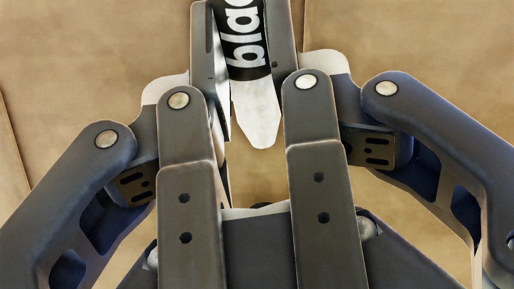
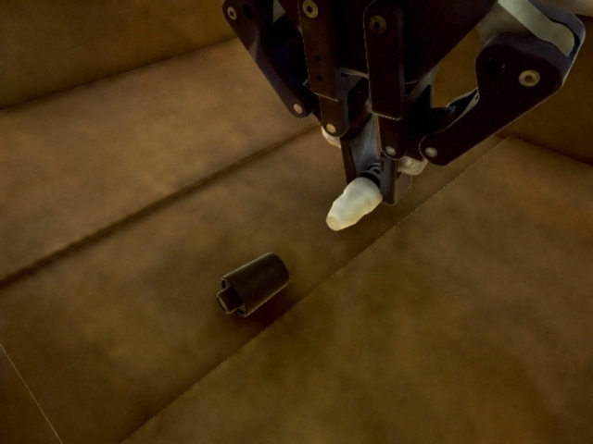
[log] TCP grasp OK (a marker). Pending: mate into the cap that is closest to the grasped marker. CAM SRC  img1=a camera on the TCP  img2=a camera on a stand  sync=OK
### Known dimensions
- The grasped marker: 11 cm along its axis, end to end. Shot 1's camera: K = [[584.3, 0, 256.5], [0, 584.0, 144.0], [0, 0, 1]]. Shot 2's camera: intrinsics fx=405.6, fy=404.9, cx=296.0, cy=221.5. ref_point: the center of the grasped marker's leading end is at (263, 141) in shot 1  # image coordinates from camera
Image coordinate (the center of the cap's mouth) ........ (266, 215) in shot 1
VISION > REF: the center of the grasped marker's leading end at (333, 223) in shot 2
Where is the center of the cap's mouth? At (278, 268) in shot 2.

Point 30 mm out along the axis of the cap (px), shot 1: (270, 149)
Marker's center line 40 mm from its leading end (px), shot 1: (244, 32)
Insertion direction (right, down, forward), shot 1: [-0.03, 0.82, 0.57]
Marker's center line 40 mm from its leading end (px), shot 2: (377, 181)
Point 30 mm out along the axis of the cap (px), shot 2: (329, 235)
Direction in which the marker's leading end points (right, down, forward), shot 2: [-0.62, 0.55, -0.56]
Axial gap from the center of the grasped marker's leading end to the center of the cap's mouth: 35.1 mm
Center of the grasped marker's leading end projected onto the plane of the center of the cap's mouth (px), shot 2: (273, 261)
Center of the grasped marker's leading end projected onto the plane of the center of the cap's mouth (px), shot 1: (259, 220)
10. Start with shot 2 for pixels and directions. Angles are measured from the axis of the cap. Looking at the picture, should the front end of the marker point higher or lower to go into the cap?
higher
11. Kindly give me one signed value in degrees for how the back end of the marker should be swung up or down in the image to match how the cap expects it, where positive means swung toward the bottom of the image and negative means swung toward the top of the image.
+9.1°
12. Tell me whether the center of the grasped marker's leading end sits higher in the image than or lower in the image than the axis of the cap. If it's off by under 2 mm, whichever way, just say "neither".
Higher
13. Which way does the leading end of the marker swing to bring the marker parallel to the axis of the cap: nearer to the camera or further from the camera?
Further
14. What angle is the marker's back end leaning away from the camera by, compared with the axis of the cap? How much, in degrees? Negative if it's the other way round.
5.2
